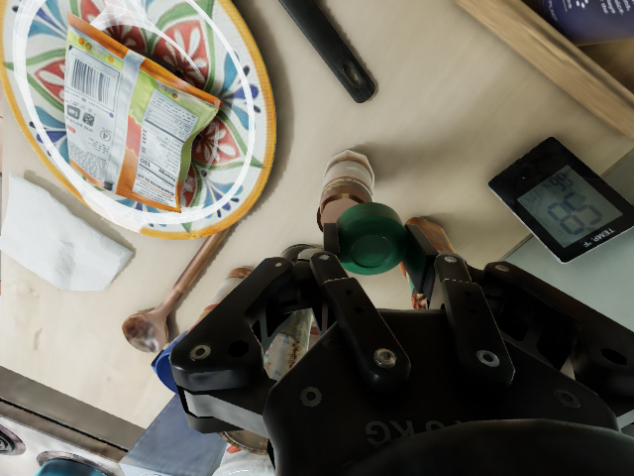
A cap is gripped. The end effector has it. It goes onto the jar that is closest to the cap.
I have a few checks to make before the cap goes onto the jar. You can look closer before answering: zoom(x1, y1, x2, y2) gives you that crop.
zoom(310, 130, 450, 270)
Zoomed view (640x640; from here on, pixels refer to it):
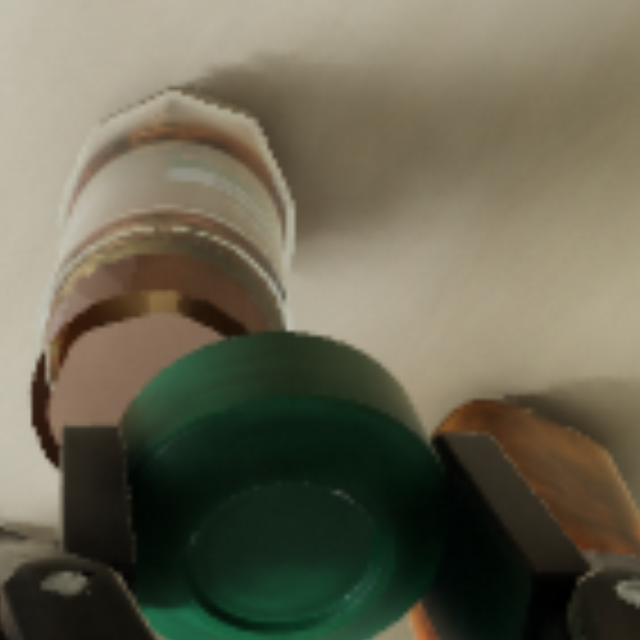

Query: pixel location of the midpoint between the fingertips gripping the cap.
(264, 496)

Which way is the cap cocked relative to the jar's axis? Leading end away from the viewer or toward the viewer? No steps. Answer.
Toward

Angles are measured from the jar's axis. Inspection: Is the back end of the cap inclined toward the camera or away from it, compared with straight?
The back end is inclined 8° away from the camera.

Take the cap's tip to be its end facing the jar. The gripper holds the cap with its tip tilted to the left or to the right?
The tip is tilted to the left.

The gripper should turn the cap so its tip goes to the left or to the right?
So the tip goes to the right.

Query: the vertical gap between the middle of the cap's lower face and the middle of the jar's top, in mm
17.9 mm

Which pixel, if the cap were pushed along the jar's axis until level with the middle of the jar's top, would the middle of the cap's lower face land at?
(260, 407)

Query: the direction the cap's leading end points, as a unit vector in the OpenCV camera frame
[0.02, -0.60, 0.80]

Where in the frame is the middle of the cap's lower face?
(263, 465)
